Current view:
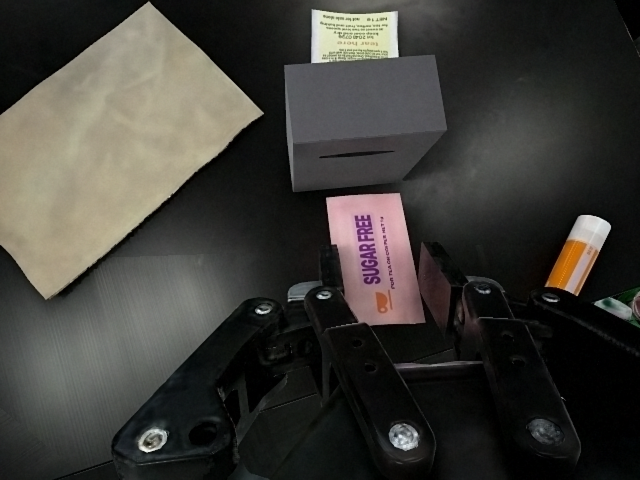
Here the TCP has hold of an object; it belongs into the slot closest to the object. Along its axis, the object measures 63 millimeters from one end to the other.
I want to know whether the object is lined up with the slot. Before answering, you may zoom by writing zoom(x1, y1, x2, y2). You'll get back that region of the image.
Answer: zoom(240, 140, 500, 400)
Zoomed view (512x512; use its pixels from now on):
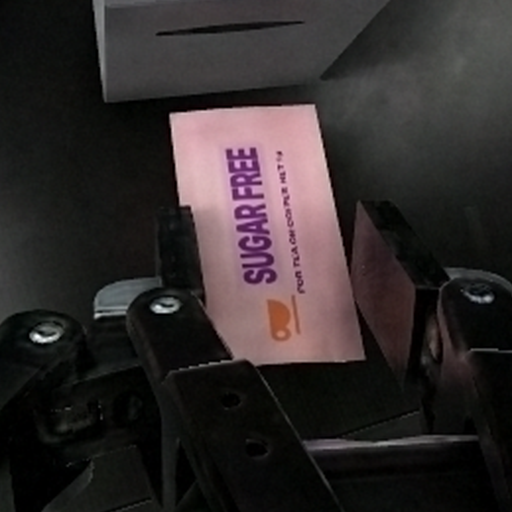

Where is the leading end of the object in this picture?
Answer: (242, 107)

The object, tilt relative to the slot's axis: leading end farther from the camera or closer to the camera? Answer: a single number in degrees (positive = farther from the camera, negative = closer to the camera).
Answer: 18

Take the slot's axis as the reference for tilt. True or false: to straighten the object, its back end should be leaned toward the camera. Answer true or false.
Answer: false

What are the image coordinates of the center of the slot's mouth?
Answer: (234, 27)

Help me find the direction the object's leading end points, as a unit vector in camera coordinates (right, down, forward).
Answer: [-0.08, -0.89, 0.44]

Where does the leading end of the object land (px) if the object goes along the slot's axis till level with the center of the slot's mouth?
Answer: (231, 28)

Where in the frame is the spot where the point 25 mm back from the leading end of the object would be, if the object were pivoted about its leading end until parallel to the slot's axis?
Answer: (256, 211)

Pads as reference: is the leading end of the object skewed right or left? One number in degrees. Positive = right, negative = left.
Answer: -2

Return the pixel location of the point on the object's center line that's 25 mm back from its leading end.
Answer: (256, 202)

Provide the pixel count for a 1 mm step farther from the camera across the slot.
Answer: 1.4
